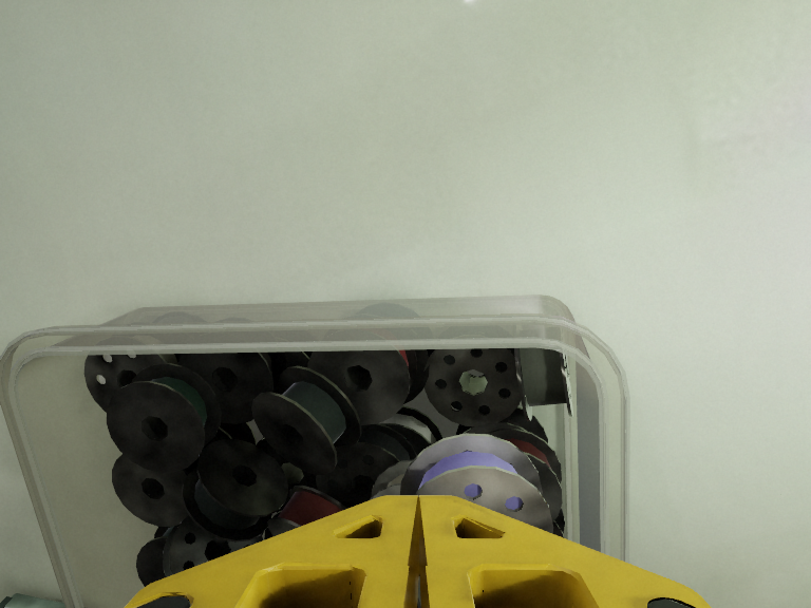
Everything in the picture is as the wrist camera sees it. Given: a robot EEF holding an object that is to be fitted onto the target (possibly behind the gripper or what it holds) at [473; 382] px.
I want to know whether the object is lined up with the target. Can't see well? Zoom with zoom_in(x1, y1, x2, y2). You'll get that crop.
zoom_in(260, 168, 700, 608)
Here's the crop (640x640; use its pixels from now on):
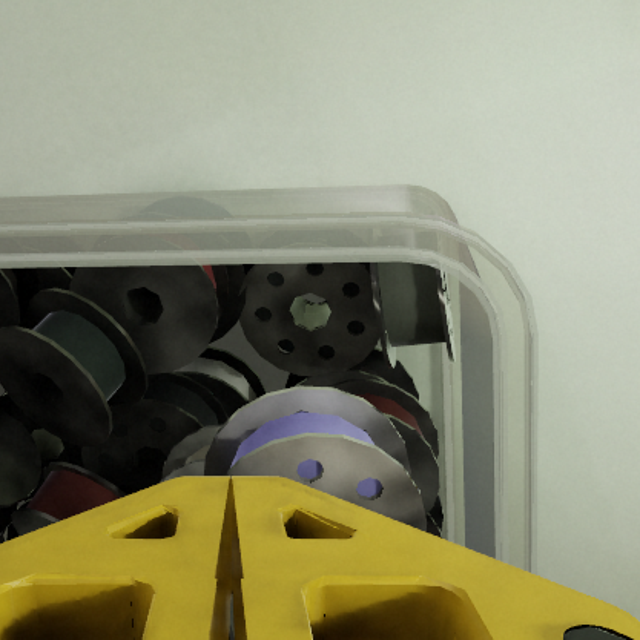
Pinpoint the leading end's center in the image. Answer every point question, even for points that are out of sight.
(306, 476)
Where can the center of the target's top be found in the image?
(310, 311)
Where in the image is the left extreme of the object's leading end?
(203, 464)
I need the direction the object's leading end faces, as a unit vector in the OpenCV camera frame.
[-0.01, -0.35, 0.94]
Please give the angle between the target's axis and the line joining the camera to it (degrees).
27
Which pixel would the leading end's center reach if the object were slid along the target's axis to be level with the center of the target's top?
(338, 292)
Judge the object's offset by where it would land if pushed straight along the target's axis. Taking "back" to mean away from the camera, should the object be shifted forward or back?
back
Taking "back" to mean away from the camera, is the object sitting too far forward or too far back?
too far forward
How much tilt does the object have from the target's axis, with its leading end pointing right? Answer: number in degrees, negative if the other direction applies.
-11
